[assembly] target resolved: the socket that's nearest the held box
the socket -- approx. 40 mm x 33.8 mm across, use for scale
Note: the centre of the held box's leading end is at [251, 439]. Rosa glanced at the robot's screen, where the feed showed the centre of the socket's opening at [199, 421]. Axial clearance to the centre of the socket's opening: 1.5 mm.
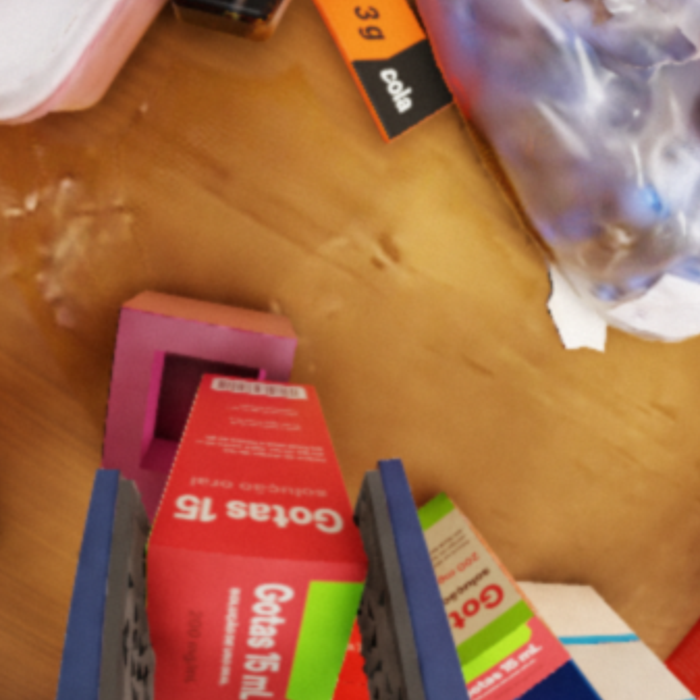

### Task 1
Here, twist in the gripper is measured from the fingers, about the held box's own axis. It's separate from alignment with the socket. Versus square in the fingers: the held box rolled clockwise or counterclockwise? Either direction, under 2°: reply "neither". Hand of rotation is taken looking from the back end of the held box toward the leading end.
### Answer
Clockwise
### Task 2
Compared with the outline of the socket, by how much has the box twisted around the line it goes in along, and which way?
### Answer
Anticlockwise, 4°.
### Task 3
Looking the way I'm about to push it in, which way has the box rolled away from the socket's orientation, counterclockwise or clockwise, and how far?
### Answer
Counterclockwise, 4°.
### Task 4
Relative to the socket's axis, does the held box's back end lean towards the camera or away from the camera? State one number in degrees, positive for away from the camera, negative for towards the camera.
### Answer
2
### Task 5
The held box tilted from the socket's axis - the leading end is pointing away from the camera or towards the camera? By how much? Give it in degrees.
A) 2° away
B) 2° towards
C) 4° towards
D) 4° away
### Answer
B
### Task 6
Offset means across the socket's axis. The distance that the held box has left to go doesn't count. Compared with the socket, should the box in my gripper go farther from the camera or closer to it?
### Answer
It should go closer to the camera.
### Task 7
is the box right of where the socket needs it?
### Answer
yes
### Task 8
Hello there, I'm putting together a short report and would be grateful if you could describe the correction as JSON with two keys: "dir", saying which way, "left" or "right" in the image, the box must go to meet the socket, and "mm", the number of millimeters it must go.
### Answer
{"dir": "left", "mm": 16.3}
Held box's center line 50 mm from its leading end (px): [249, 528]
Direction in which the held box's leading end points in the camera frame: [-0.04, -0.10, 0.99]
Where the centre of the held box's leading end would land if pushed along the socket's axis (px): [251, 437]
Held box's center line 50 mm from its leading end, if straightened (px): [253, 523]
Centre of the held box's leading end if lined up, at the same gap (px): [199, 423]
